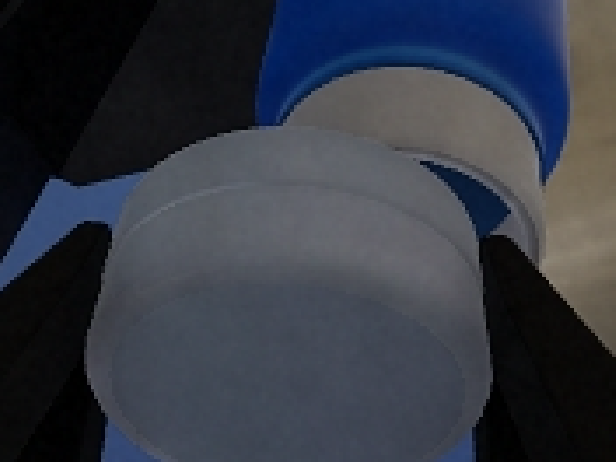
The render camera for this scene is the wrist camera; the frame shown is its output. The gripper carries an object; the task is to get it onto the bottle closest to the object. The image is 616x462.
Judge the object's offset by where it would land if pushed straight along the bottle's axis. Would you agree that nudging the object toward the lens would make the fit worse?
Yes
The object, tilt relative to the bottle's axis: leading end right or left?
left
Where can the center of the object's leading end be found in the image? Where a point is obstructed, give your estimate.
[296, 262]
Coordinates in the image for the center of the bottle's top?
[396, 255]
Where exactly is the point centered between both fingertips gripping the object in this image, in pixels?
[294, 272]
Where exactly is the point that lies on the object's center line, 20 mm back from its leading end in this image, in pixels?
[286, 399]
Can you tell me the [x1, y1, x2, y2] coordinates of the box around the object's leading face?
[117, 122, 478, 372]
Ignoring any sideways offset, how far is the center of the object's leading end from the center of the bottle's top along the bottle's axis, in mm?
5.3 mm
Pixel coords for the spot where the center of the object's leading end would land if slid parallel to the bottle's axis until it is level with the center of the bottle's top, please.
[303, 232]
